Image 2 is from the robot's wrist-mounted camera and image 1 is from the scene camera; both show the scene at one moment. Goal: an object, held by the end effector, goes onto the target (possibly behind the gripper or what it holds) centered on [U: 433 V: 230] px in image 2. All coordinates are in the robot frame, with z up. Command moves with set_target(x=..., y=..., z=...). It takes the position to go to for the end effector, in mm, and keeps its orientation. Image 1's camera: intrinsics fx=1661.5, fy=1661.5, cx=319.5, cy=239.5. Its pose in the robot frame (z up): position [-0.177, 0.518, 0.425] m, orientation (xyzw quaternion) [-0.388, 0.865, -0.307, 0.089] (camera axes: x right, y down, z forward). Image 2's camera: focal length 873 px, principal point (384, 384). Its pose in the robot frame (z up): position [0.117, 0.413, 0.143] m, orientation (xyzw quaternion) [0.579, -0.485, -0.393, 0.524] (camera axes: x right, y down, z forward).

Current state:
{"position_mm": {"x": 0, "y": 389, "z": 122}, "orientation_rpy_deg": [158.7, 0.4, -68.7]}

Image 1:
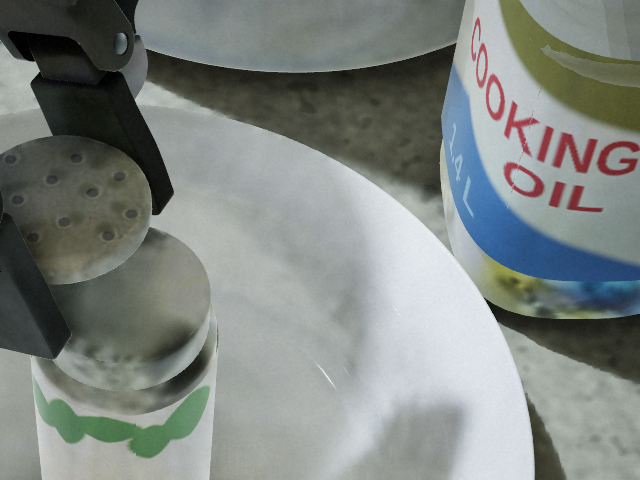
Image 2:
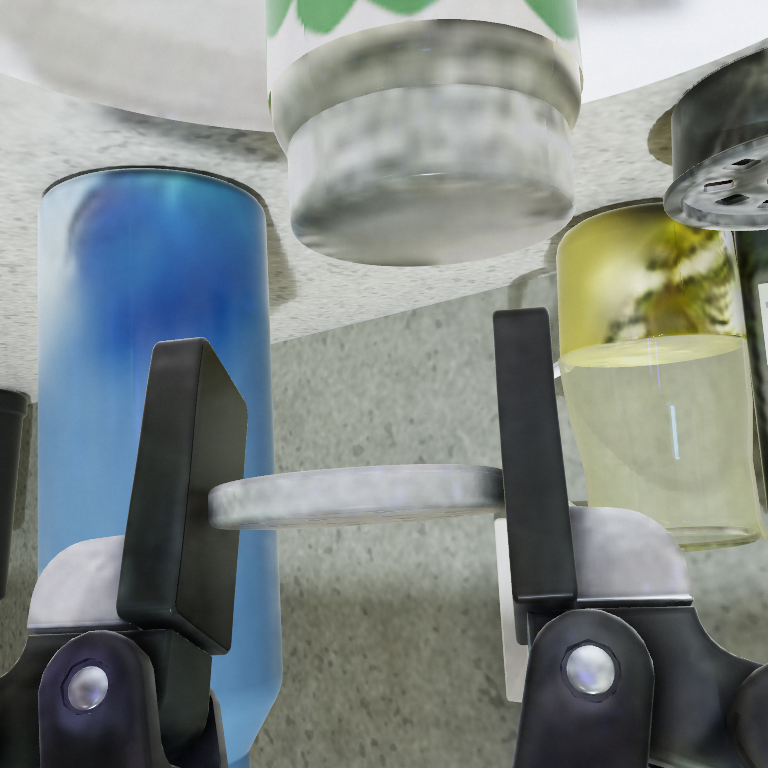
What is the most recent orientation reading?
[158.7, 0.4, -68.7]
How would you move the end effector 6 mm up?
set_target(x=0, y=389, z=128)
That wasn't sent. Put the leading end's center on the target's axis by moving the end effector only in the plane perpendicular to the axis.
set_target(x=-4, y=375, z=122)
